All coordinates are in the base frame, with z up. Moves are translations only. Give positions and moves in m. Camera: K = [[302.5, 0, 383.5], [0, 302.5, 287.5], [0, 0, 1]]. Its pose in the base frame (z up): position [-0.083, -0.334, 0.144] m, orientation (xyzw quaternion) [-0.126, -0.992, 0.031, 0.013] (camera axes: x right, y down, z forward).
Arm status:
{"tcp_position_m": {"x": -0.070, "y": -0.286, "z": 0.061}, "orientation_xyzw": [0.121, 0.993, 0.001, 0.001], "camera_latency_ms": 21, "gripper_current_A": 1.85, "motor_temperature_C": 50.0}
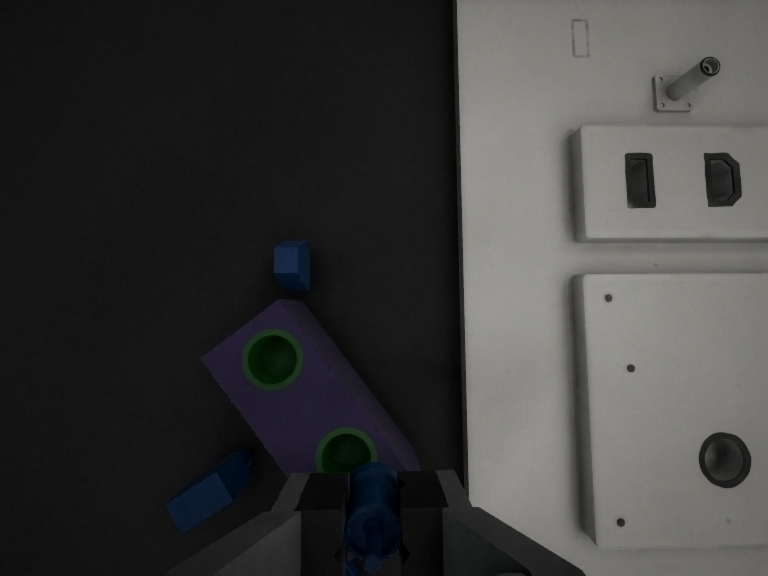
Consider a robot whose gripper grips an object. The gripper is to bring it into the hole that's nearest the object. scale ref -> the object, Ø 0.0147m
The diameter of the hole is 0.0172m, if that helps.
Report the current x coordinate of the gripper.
-0.070
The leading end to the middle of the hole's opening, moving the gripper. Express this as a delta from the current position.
{"x": 0.011, "y": 0.001, "z": -0.023}
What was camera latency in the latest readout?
21 ms
